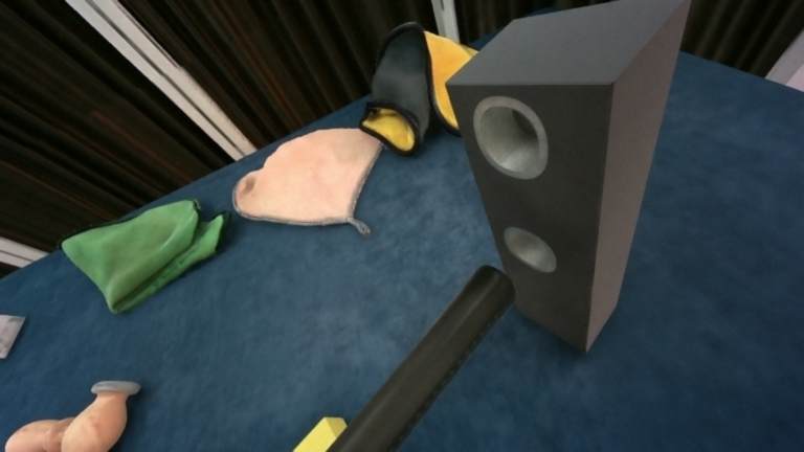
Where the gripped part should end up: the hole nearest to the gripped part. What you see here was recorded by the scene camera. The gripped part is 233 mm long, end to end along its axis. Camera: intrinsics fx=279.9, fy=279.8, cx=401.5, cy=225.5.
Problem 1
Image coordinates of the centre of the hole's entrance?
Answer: [528, 250]
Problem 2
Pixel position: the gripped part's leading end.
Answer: [499, 280]
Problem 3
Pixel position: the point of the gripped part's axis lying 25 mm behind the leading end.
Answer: [464, 324]
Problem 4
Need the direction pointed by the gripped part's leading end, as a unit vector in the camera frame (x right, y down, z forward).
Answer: [0.68, -0.67, 0.28]
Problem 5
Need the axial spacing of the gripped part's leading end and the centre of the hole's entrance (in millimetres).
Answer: 19 mm
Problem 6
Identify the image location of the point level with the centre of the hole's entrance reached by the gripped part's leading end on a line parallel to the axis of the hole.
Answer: [524, 248]
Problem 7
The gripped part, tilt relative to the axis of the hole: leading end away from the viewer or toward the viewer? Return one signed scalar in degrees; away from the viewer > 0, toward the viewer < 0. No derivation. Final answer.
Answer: 3
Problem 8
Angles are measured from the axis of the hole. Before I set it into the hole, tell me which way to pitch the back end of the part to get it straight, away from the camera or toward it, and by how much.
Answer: Away from the camera by 3°
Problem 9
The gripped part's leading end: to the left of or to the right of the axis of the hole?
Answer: left
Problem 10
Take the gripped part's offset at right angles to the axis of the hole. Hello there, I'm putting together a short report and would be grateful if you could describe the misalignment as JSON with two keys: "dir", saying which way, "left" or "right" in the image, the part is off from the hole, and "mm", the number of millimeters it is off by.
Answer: {"dir": "left", "mm": 2}
